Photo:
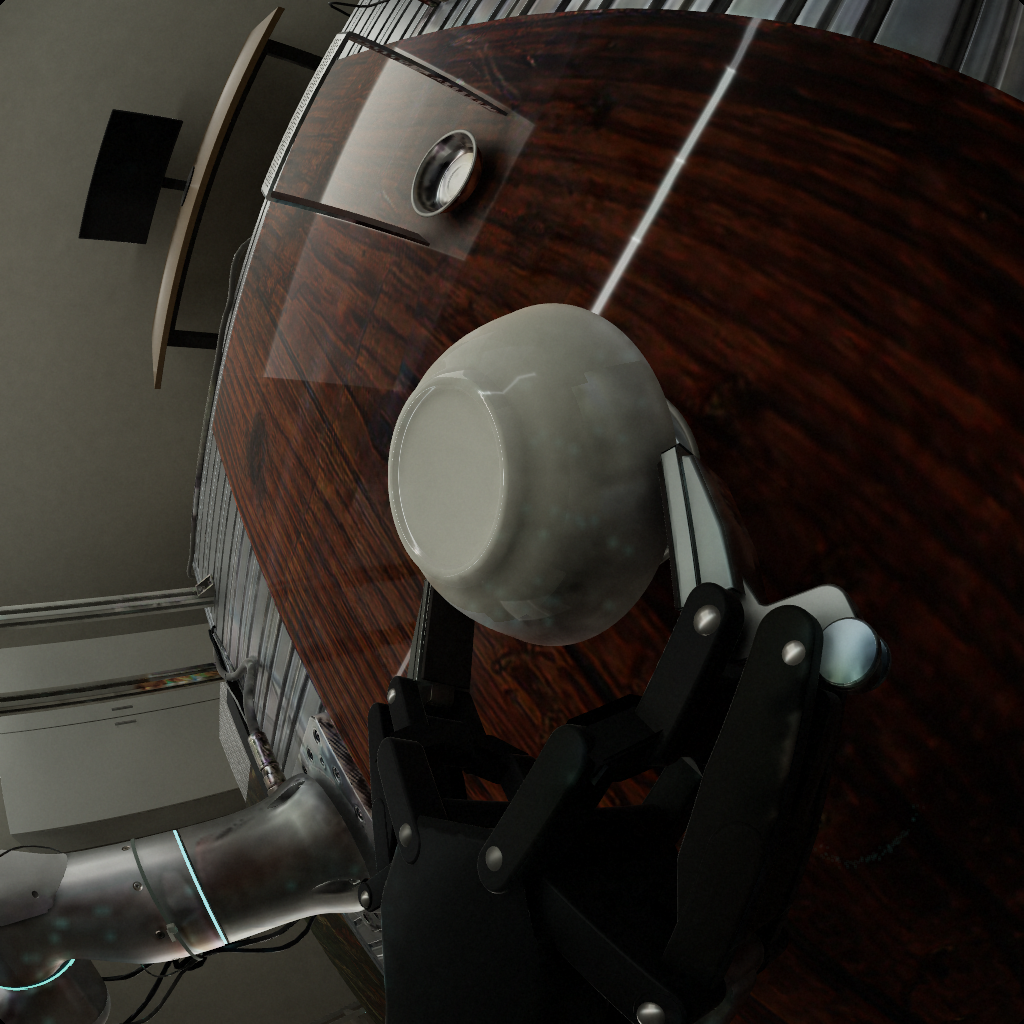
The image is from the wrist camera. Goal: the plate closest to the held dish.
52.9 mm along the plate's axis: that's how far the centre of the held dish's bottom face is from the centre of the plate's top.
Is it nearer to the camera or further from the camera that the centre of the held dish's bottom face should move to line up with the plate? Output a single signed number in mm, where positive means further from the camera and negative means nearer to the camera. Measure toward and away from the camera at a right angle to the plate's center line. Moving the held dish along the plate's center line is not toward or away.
5
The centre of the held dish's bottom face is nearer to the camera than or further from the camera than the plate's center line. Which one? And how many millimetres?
Nearer, 5 mm
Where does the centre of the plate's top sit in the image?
(608, 479)
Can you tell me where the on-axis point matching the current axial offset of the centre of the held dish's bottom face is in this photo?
(514, 478)
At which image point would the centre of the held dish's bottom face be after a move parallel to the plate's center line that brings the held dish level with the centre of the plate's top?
(620, 476)
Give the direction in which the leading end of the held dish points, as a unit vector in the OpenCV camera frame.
[0.72, -0.06, 0.69]
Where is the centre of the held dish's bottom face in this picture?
(527, 475)
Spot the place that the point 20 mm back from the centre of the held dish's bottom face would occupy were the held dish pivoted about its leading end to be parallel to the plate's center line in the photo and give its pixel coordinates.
(477, 475)
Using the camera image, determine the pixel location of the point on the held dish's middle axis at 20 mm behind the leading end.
(475, 476)
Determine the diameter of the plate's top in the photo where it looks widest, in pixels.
198 px
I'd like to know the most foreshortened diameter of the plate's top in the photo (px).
167 px
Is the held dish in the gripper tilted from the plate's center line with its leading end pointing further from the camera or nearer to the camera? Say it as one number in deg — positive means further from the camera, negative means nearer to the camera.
-2
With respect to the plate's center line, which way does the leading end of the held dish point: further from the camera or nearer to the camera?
Nearer
